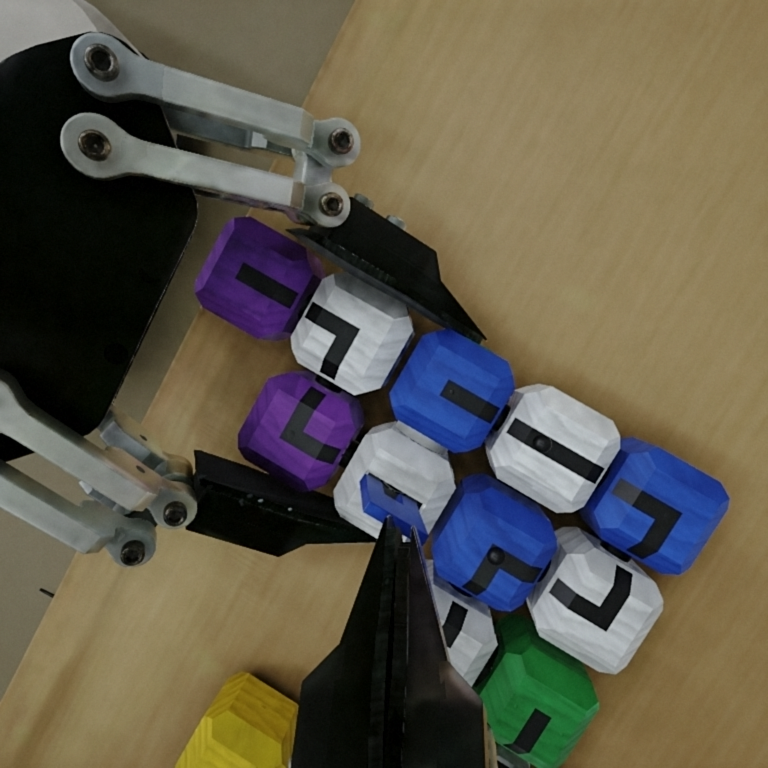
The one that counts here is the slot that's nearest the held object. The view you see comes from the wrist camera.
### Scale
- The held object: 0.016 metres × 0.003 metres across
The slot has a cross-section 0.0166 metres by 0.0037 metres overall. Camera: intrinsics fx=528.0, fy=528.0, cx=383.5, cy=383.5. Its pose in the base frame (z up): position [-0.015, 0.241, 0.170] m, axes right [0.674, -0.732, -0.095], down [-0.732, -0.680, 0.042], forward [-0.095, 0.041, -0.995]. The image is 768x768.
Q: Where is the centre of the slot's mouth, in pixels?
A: (392, 494)
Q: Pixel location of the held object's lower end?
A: (387, 489)
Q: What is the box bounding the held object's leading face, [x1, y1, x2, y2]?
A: [360, 471, 413, 506]
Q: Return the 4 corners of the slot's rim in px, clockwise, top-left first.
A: (368, 472), (422, 504), (415, 516), (361, 484)
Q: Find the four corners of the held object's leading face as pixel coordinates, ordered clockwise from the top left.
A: (364, 471), (413, 500), (408, 506), (360, 478)
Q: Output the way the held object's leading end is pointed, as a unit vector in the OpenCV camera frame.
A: [-0.08, -0.15, 0.98]
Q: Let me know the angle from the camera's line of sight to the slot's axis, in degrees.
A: 15°
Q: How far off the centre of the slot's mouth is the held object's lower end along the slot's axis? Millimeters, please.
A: Hard to tell when looking along the axis: probably 2 to 18 mm. A side view would help.
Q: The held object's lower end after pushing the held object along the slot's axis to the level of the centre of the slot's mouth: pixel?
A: (388, 485)
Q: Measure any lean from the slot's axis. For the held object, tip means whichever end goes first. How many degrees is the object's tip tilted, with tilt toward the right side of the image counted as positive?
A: -10°
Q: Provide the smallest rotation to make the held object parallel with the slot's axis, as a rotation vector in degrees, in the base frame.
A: [-12, -2, 0]
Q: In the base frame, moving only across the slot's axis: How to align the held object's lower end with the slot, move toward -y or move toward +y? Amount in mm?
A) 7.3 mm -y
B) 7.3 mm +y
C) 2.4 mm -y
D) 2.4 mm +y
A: C
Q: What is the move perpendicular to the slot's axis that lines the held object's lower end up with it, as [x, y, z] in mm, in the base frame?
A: [-1.2, -2.4, 0.0]
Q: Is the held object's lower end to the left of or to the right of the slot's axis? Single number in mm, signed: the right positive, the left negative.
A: -1.0
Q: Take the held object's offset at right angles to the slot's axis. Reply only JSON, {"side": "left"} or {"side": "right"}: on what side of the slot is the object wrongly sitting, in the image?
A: {"side": "left"}
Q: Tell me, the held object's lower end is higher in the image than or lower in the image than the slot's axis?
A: Higher
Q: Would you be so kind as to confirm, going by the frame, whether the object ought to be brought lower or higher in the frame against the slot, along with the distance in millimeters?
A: Lower, 2.5 mm
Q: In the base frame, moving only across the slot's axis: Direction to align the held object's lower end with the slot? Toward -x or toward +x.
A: -x
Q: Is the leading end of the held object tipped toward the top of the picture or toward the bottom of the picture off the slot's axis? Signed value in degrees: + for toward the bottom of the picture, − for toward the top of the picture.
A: -6
